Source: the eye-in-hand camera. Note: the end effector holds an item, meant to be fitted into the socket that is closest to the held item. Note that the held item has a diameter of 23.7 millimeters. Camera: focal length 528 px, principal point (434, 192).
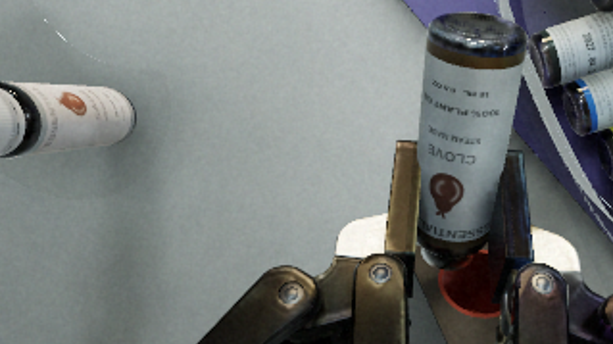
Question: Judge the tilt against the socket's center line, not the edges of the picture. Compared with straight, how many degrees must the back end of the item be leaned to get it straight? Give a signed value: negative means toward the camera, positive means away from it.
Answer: -9°

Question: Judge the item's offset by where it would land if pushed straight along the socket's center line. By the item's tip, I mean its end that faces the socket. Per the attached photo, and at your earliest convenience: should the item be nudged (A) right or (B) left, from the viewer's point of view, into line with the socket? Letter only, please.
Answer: A
